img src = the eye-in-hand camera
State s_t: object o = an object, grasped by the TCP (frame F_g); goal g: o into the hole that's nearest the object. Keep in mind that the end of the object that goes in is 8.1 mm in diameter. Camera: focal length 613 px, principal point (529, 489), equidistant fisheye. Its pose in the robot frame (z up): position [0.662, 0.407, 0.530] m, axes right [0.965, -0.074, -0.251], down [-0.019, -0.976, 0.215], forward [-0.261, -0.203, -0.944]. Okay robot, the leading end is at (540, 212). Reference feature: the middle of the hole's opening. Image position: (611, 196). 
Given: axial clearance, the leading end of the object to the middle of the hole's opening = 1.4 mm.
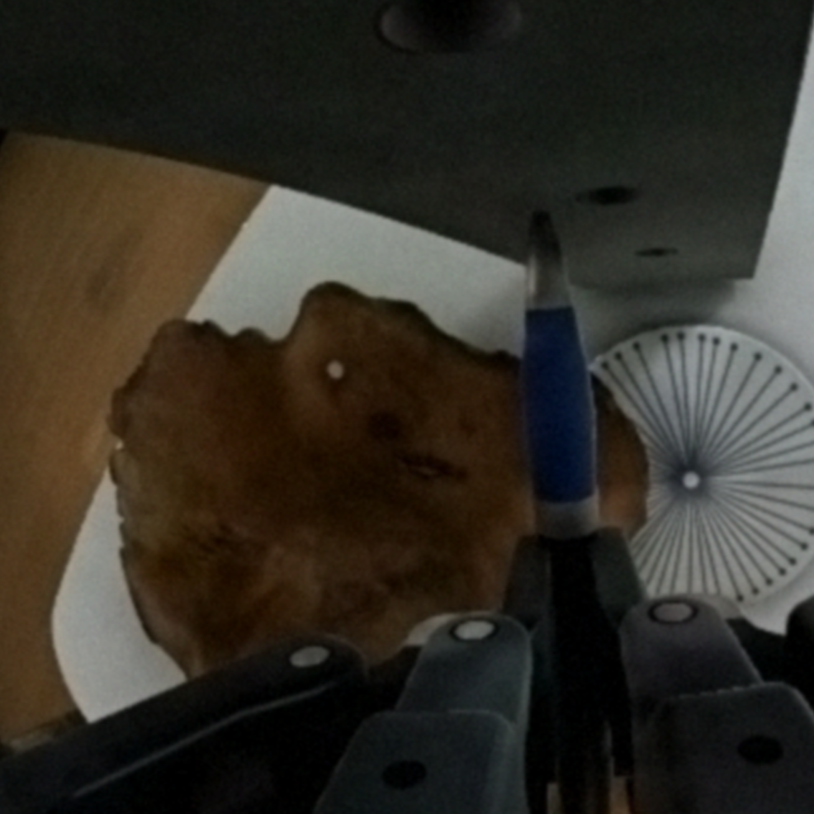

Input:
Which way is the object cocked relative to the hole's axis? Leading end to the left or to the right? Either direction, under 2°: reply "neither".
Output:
neither

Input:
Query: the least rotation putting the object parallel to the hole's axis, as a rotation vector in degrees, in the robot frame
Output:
[-7, 0, 1]

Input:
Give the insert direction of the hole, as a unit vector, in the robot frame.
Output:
[0.00, 1.00, 0.00]

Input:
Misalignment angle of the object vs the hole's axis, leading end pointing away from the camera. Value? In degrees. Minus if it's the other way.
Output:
-7

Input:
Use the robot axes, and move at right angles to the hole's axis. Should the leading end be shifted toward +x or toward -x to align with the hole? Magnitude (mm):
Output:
11 mm +x
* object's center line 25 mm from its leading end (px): (555, 371)
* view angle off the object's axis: 83°
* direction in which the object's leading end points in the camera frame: [-0.09, -0.94, -0.32]
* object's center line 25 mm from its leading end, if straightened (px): (553, 373)
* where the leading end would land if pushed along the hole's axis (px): (540, 203)
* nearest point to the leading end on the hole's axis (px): (612, 205)
